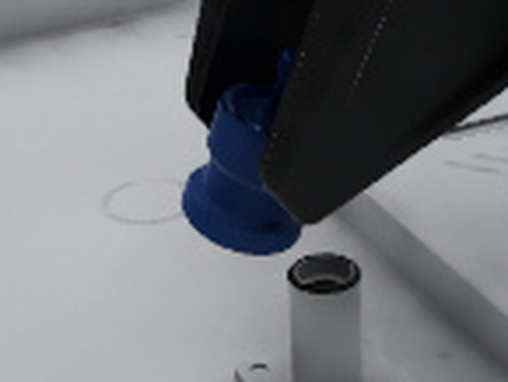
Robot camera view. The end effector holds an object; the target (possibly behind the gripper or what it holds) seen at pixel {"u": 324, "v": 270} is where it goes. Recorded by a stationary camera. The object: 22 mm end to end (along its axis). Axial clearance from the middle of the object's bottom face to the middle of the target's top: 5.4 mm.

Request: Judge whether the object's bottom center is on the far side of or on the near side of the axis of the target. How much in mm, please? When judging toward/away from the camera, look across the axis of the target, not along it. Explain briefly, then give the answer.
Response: Bottom at (239, 219), target at (324, 270)
Gap along the axis ≈ 5.4 mm
Pushed straight on, it lands at (241, 259)
Its miss has a component of 14.5 px to the far side
Scale that way ≈ 4.43 px/mm
Offset = 14.5 / 4.43 = 3.3 mm
=> 3.3 mm to the far side
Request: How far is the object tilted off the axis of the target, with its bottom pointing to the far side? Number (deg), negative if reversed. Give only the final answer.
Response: 6
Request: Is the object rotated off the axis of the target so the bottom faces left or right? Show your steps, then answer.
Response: Bottom at (239, 219)
10 mm back along its center line: (265, 147)
If it were straight, that would be at (234, 140)
The difference has a component of 30.9 px right
At about 9.04 px/mm, that's 30.9 / 9.04 = 3.4 mm
Its upper end leans asin(3.4 / 10) = 20° that way, so its bottom points left
=> left
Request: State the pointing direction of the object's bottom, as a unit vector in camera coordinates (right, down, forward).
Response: [-0.24, 0.79, 0.57]
